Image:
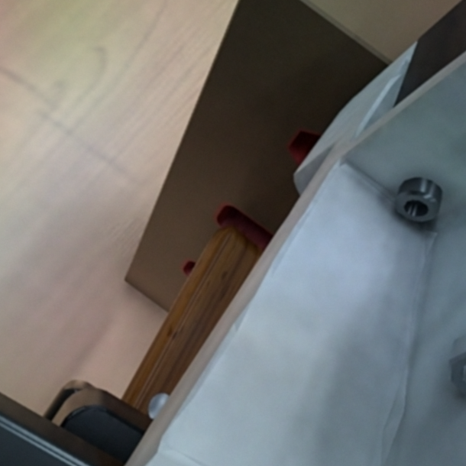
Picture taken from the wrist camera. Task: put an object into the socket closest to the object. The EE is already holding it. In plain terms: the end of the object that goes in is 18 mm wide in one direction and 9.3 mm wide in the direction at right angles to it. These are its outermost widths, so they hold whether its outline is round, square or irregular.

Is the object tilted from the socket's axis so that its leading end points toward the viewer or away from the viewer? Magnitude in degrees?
toward, 7°
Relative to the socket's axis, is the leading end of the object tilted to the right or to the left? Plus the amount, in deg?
left, 6°
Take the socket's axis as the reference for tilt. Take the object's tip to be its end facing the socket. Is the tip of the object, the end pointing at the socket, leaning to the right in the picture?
No
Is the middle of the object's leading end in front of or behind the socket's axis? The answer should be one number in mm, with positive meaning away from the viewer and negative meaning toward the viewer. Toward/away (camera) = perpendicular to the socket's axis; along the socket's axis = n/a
-0.3
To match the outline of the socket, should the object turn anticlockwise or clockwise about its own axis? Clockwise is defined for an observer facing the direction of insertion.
anticlockwise
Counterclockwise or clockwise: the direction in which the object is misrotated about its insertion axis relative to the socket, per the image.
clockwise
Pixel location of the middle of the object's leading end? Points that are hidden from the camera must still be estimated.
[246, 237]
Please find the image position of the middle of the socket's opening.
[250, 234]
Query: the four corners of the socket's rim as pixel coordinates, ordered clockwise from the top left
[226, 201], [289, 247], [271, 264], [213, 221]
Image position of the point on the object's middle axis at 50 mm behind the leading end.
[163, 386]
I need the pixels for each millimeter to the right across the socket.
3.3
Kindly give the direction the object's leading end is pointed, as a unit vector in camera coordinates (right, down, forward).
[0.46, -0.80, 0.38]
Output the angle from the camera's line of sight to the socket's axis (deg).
59°
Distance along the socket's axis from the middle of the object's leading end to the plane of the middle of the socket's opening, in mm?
2.1 mm
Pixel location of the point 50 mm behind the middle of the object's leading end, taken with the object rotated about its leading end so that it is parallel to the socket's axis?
[151, 372]
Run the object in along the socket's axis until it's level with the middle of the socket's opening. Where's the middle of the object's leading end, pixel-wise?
[249, 233]
